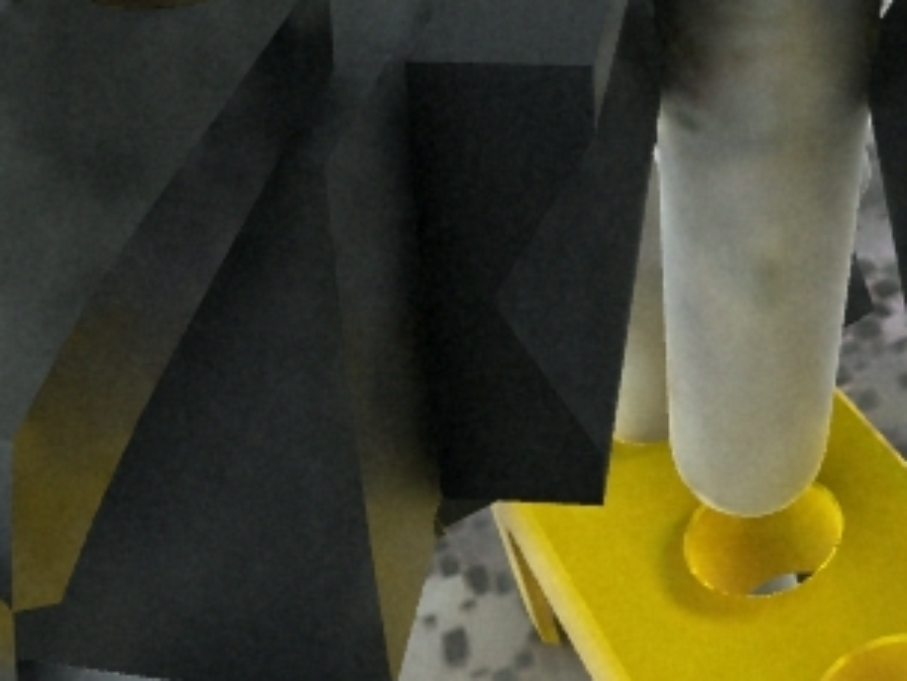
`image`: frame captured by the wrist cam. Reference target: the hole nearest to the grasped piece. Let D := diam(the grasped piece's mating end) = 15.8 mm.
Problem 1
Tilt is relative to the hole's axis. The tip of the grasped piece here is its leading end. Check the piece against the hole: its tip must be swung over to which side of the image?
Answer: Right

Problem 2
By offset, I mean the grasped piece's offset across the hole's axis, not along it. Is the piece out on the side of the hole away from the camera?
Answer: Yes

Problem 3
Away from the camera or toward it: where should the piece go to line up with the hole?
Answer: Toward it

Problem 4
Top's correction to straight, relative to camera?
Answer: 13° away from the camera.
